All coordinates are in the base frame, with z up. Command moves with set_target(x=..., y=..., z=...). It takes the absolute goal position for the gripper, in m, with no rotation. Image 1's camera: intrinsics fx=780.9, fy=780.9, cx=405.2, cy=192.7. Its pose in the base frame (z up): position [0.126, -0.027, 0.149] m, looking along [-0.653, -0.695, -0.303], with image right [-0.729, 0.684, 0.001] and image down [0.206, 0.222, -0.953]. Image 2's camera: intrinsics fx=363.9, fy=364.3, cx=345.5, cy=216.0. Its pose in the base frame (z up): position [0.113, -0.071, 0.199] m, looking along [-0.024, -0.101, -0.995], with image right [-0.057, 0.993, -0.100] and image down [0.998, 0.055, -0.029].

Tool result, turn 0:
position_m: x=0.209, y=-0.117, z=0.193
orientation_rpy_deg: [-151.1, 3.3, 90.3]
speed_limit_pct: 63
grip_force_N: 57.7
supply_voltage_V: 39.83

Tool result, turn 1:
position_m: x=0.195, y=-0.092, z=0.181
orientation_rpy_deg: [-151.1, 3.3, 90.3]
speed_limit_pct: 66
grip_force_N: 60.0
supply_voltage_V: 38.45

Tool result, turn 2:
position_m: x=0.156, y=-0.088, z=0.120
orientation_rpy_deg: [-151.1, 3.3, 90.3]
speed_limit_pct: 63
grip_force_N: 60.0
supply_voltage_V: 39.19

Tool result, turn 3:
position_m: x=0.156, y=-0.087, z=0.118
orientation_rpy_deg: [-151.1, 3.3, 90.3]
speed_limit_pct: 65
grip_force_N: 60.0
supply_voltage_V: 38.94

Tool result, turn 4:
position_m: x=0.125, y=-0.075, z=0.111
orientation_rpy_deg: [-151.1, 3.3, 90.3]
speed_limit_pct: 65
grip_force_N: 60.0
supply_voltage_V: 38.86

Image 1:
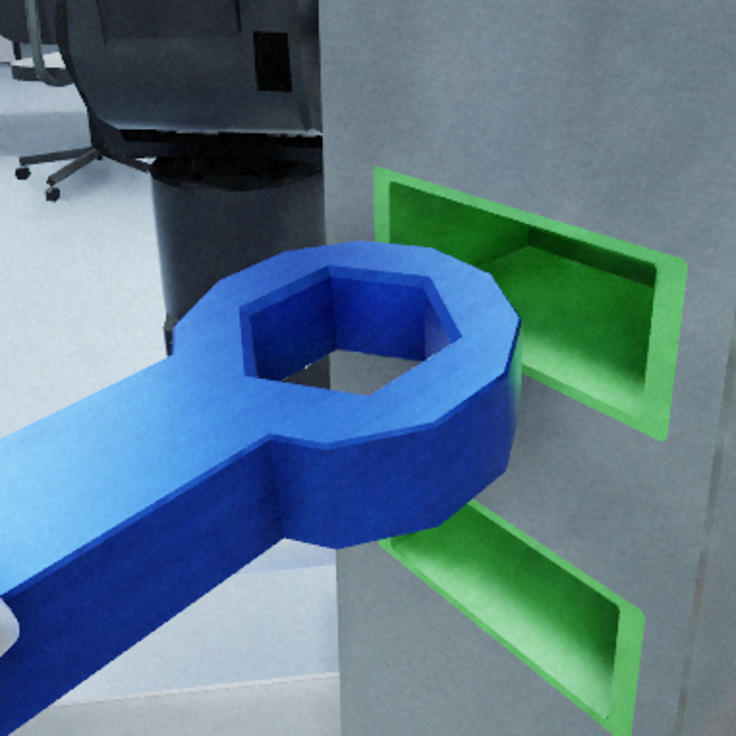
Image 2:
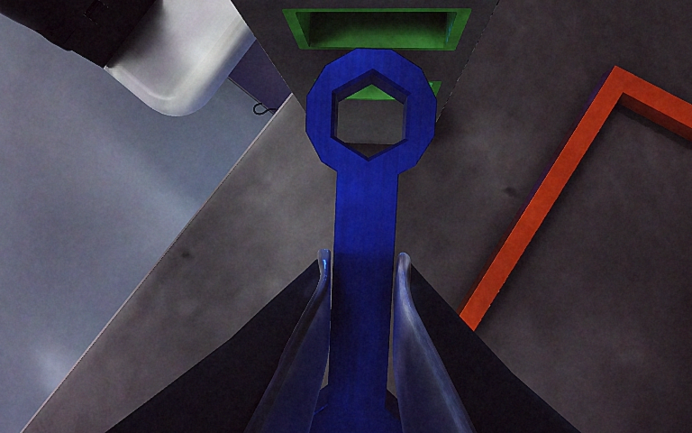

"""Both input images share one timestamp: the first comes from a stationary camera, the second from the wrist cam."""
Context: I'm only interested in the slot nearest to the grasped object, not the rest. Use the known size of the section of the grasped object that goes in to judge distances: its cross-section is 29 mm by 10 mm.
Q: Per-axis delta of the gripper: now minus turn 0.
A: x=-0.084, y=0.042, z=-0.082
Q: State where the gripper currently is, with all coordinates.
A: x=0.125, y=-0.075, z=0.111
